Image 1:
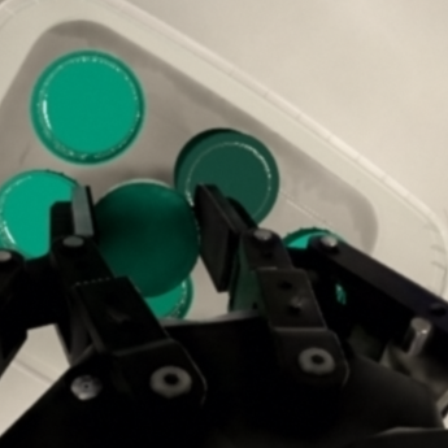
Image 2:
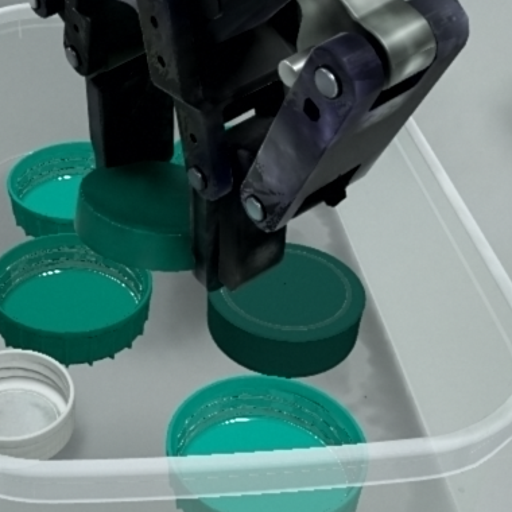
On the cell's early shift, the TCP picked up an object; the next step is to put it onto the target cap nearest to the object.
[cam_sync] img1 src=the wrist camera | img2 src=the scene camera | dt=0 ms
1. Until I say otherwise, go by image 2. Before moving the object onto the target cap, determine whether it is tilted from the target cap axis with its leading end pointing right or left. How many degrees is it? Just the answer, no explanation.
6 degrees left
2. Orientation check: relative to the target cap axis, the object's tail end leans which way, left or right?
right
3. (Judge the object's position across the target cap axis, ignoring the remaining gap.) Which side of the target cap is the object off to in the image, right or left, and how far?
Right, 21 mm
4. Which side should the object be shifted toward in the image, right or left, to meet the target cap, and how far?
Left, 21 mm
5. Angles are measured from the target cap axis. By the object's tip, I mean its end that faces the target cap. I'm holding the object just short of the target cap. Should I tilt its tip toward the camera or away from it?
Away from the camera.
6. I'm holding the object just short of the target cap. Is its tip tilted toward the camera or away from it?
Toward the camera.
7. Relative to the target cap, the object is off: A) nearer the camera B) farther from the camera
B
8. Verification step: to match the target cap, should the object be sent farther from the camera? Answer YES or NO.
NO
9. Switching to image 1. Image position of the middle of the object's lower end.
[142, 236]
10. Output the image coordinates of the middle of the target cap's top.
[140, 296]
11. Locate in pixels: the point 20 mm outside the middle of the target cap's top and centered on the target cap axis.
[140, 320]
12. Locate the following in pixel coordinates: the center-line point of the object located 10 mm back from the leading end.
[141, 241]
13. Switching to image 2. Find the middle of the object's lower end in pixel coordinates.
[153, 229]
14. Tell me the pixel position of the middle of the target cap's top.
[69, 278]
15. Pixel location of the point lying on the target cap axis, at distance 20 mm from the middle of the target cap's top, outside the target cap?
[68, 212]
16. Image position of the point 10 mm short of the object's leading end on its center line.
[158, 195]
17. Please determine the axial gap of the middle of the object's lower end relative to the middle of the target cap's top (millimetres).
4
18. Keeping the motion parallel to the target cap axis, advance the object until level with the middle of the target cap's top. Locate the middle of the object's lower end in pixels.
[153, 243]
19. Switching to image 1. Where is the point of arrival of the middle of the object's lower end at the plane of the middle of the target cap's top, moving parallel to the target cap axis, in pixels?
[142, 232]
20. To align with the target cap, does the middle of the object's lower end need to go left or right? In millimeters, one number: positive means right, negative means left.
-1
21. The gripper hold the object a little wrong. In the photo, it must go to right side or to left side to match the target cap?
Left side
